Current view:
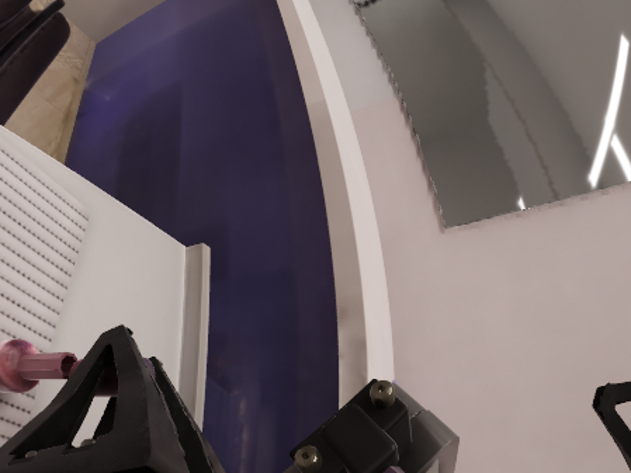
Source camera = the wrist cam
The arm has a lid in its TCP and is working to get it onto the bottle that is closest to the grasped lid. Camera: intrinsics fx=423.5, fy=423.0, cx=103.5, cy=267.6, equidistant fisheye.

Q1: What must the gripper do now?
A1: Shift the lid 5 mm up in the image and 3 mm toward the camera. Then guide it straight on.
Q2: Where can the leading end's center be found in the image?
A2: (81, 378)
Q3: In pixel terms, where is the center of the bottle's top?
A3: (68, 366)
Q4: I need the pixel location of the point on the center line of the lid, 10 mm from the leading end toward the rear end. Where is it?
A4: (98, 377)
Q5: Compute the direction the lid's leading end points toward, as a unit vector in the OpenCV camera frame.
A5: [-0.73, 0.19, 0.66]
